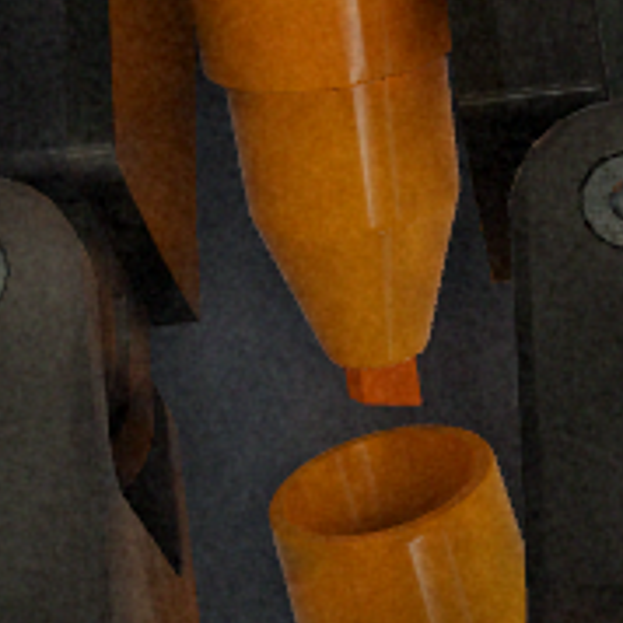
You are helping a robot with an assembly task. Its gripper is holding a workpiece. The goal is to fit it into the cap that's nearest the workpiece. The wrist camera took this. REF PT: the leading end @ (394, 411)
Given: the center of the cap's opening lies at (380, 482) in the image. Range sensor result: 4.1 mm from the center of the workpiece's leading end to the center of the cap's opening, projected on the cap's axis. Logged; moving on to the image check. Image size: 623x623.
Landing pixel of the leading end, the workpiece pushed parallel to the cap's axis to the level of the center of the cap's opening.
(409, 463)

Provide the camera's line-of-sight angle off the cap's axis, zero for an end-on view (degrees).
63.0°

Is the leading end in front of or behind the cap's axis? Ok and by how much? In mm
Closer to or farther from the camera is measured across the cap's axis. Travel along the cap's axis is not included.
Behind, 1.5 mm

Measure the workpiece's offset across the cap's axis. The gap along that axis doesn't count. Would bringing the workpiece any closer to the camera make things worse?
No

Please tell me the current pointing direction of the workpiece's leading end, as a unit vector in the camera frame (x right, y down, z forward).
[0.13, 0.92, 0.37]

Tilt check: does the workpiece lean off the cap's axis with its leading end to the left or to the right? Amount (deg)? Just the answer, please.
Left, 7.0°

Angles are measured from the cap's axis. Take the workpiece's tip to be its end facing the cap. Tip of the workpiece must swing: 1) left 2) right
2

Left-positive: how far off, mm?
-2.3 mm

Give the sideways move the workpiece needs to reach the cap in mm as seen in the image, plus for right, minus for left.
-2.3 mm
